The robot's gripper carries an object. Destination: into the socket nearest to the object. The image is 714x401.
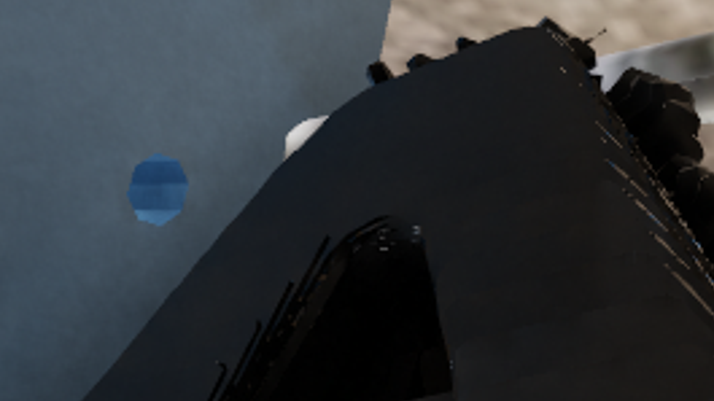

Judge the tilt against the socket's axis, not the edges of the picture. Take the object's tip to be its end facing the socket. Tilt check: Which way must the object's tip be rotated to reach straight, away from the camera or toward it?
The tip must be rotated 6° away from the camera.
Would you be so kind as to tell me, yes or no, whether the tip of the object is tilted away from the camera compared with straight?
No
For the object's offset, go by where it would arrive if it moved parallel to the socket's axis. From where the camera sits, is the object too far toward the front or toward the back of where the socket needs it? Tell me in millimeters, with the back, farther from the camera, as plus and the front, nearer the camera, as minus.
-0.7 mm
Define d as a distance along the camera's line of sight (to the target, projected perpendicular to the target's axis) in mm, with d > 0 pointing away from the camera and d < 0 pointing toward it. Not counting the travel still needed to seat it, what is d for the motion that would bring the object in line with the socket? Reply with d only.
0.7
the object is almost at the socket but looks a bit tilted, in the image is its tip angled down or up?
its tip is angled down.
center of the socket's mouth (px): (158, 189)
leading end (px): (304, 156)
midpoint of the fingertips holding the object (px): (483, 94)
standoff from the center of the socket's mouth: 16.8 mm
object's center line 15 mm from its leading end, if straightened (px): (487, 151)
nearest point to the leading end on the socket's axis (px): (312, 189)
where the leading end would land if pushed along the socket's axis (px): (151, 161)
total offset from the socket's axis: 2.2 mm
